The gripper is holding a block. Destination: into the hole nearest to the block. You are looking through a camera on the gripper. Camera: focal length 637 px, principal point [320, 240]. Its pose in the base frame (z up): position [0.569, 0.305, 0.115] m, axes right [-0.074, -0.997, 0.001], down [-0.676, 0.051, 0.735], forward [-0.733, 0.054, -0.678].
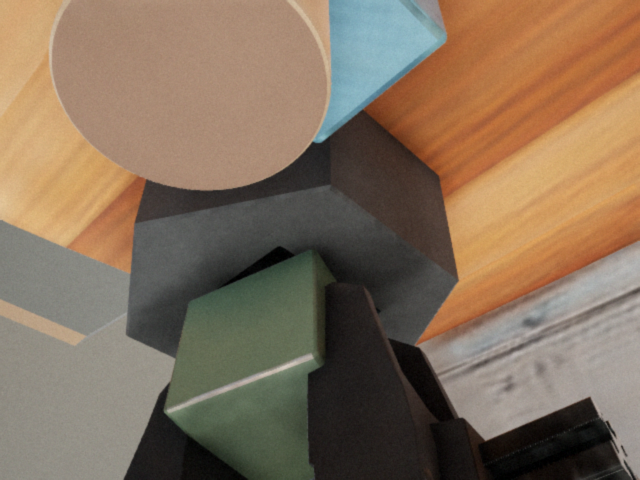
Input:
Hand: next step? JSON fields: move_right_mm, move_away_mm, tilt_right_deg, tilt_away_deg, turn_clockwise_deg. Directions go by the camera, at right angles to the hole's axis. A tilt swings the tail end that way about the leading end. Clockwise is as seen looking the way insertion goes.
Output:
{"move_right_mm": -0.6, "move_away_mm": 2.5, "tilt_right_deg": 0, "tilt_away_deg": 12, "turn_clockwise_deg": -18}

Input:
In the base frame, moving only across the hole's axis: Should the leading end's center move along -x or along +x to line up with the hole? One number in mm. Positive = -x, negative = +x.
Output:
+2.4

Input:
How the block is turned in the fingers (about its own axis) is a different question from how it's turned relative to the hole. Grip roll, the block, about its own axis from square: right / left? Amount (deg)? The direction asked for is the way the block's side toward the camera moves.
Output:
8° right

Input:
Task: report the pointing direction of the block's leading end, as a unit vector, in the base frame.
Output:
[-0.20, 0.03, -0.98]

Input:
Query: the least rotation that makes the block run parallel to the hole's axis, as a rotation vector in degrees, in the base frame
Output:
[-2, -11, 0]

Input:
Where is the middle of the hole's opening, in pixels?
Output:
[283, 311]

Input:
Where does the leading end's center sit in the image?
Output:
[285, 321]

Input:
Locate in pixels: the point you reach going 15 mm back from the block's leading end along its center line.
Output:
[283, 376]

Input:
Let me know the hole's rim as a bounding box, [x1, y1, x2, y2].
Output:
[185, 245, 382, 364]

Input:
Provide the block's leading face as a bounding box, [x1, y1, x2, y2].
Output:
[187, 245, 378, 386]

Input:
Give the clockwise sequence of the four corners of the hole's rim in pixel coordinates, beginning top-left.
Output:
[185, 311], [279, 245], [382, 311], [287, 364]

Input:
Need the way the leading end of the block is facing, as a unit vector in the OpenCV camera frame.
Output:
[-0.02, -0.58, 0.81]

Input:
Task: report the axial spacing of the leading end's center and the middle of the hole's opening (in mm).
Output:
4.5

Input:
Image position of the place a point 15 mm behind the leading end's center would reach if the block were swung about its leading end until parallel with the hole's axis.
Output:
[283, 385]

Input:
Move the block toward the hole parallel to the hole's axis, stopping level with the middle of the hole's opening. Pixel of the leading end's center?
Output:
[286, 304]
